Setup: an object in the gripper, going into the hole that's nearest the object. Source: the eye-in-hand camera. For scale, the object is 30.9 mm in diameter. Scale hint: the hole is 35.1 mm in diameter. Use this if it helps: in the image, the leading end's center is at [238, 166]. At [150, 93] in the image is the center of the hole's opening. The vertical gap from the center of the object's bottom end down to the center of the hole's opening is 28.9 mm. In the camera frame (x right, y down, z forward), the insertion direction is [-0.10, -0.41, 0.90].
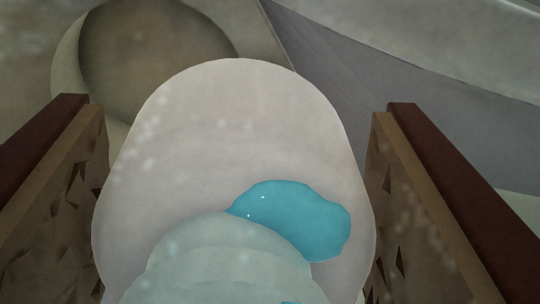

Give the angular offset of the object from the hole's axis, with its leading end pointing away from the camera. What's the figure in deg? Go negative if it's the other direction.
-1

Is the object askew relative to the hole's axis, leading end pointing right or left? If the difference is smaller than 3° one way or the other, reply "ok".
Right

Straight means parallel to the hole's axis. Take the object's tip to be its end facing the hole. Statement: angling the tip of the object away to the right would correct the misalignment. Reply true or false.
false

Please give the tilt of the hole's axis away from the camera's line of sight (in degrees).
20°

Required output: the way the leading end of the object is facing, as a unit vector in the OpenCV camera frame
[-0.03, -0.42, 0.91]

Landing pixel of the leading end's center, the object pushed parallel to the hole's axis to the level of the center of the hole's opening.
[231, 98]
